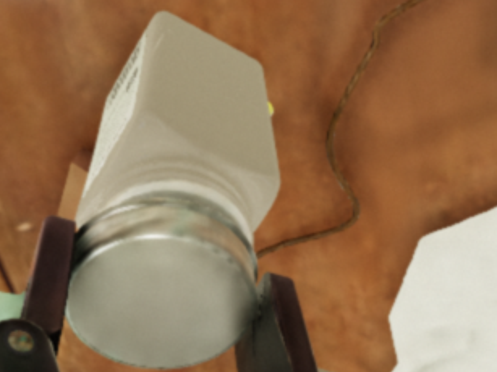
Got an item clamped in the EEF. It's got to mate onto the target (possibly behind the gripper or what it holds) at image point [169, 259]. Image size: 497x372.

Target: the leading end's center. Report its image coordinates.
[159, 272]

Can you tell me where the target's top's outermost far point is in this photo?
[162, 323]

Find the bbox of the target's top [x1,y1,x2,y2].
[88, 189, 252, 323]

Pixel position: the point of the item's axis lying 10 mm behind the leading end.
[159, 303]

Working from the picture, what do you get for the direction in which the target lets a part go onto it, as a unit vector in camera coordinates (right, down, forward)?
[0.08, -0.53, 0.85]

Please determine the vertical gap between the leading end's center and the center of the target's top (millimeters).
5.9

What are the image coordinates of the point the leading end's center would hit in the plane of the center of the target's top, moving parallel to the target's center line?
[161, 257]

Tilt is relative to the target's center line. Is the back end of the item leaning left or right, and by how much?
Right, 3°

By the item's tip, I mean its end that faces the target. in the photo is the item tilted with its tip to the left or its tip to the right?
left

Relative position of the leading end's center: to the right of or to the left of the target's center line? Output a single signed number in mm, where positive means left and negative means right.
1.9

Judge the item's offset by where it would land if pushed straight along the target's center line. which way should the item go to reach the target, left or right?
right

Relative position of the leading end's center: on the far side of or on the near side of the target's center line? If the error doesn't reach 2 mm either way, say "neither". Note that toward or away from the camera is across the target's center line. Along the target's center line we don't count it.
neither

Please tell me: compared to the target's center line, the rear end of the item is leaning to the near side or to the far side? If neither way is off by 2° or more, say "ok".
far side

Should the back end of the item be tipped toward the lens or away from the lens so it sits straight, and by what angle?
Toward the lens, 6°
